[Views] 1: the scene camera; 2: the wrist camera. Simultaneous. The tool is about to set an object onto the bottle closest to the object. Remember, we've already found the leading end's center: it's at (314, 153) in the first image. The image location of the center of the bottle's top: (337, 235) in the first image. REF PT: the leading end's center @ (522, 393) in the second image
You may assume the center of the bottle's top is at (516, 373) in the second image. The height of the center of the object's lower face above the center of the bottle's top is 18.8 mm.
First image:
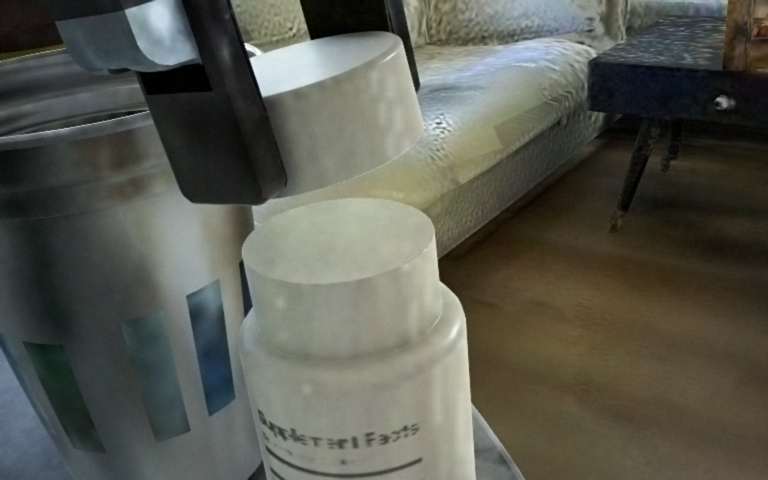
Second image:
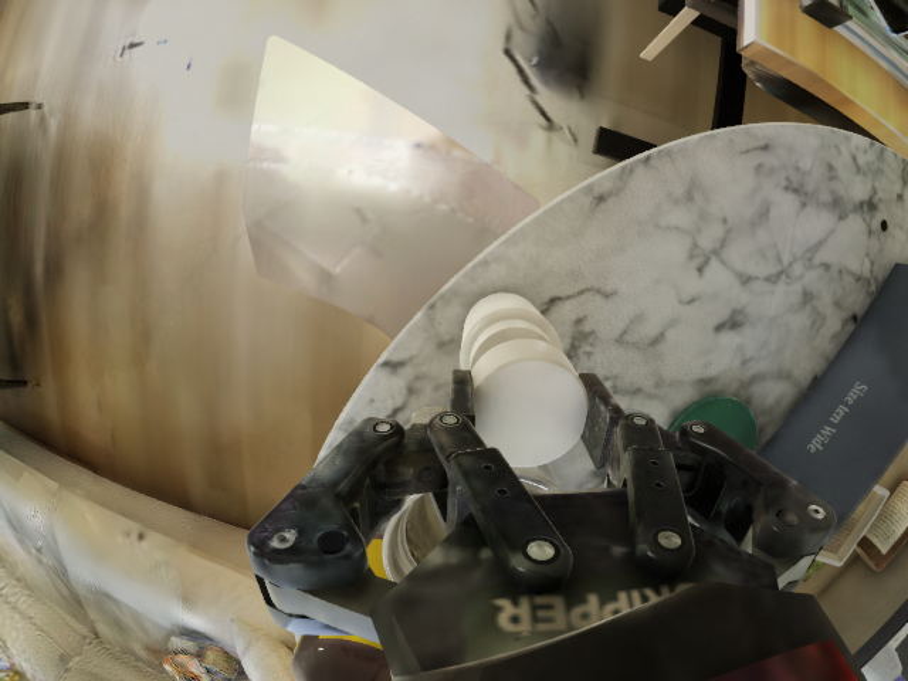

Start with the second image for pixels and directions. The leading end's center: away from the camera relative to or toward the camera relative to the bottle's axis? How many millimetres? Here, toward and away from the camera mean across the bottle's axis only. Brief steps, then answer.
The second image: leading end at (522, 393), bottle at (516, 373)
The first image: leading end at (314, 153), bottle at (337, 235)
Let g be the gap along the axis, d the offset away from the second image's camera, and s the offset to the right in the second image
s ≈ 0.0 mm
In the second image it looks 8.0 mm out along the axis: 0.29 g + 0.96 d = 8.0
In the first image it looks 17.4 mm out along the axis: 0.9 g + 0.13 d - 0.41 s = 17.4
Solving: g = 19.0 mm, d = 2.6 mm
Answer: away, 2.6 mm

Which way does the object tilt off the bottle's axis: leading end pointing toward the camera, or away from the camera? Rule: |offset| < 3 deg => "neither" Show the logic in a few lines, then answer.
If it were straight, the object would be seen about 20° from end-on
It's seen about 29° from end-on
Its rear end leans 29 - 20 = 9° away from the camera, so its leading end points toward the camera
Answer: toward
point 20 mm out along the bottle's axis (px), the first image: (325, 147)
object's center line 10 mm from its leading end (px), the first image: (300, 107)
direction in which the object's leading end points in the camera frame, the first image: [0.25, 0.88, 0.41]
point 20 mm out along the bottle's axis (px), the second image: (520, 388)
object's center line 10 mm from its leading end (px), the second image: (526, 405)
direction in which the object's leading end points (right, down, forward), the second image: [-0.01, -0.35, 0.94]
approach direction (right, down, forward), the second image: [0.05, -0.21, 0.98]
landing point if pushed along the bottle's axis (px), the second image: (518, 379)
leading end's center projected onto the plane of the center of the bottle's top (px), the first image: (326, 235)
